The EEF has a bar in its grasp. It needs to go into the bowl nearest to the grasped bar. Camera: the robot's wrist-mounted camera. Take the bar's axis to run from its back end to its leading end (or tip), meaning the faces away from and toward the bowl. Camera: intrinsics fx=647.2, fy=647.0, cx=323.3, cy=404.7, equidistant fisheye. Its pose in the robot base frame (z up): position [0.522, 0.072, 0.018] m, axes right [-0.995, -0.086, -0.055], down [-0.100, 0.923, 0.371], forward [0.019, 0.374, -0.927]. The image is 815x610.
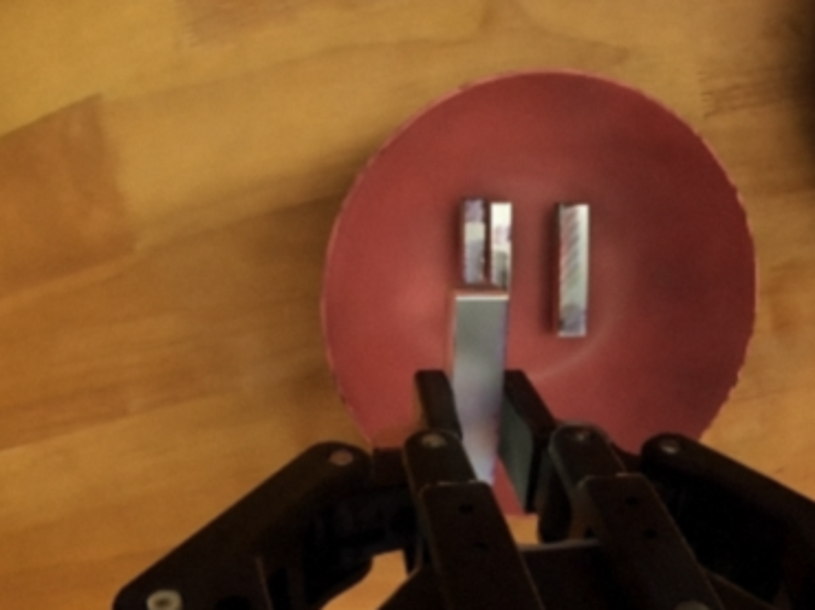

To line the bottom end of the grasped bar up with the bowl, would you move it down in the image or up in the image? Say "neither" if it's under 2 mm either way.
up
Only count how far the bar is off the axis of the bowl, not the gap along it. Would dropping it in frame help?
No
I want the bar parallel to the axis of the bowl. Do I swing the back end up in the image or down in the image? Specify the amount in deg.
0°
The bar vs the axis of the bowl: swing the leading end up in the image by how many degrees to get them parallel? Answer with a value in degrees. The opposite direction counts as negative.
0
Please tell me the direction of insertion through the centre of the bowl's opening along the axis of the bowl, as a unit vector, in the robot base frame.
[0.00, 0.00, -1.00]
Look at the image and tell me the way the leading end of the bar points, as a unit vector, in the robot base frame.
[0.03, -0.01, -1.00]
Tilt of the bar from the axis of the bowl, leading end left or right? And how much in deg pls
2° left
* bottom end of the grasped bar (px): x=465, y=388
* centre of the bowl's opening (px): x=560, y=311
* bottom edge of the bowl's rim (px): x=532, y=516
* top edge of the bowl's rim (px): x=574, y=74
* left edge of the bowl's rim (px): x=324, y=304
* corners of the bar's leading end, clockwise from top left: x=444, y=281, x=494, y=282, x=481, y=483, x=436, y=484
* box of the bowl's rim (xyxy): [326, 74, 755, 515]
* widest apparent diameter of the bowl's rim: 447 px
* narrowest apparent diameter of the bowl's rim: 422 px
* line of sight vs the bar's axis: 23°
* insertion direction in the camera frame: [0.06, -0.37, 0.93]
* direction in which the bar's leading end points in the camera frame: [0.03, -0.38, 0.93]
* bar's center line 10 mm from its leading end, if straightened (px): x=471, y=402
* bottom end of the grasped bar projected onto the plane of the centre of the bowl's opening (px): x=440, y=332
